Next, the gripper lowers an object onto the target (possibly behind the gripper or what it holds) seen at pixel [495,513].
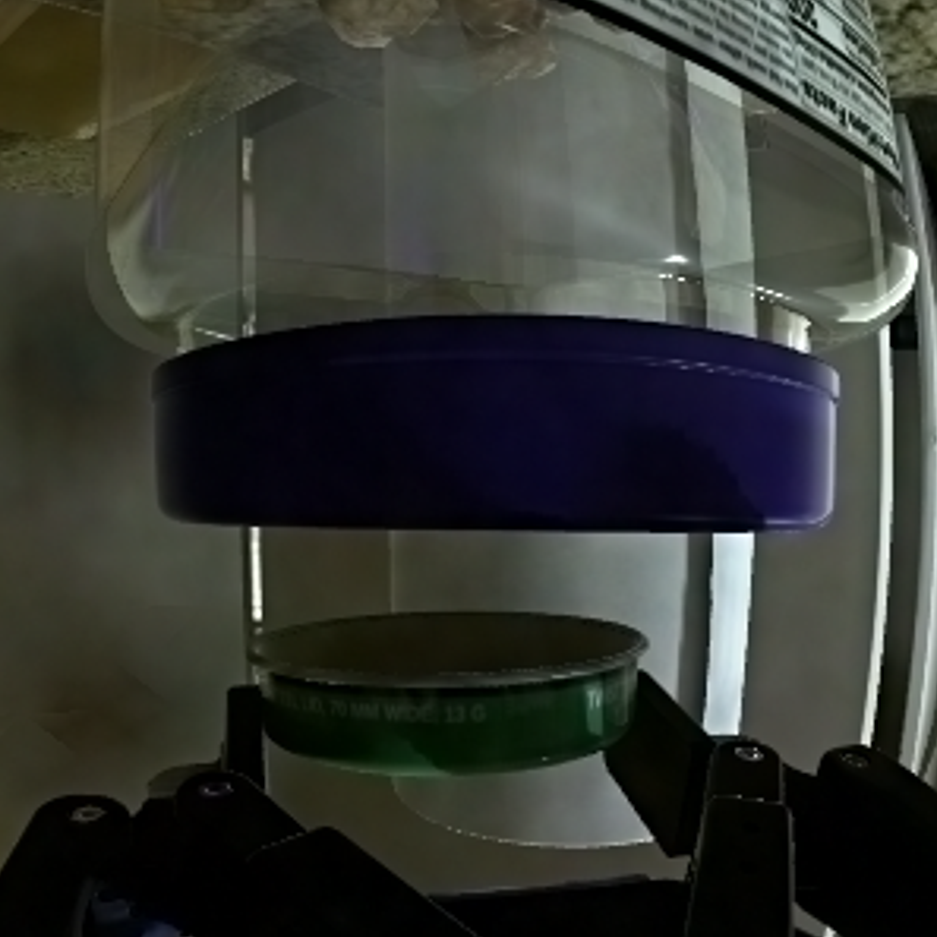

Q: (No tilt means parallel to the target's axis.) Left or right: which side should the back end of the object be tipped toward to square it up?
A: Left

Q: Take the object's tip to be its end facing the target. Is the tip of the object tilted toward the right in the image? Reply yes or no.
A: no

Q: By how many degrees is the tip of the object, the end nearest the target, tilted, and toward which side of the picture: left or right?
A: 2° to the left

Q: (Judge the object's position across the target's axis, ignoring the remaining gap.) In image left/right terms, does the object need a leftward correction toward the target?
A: No

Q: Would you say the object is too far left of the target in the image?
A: Yes
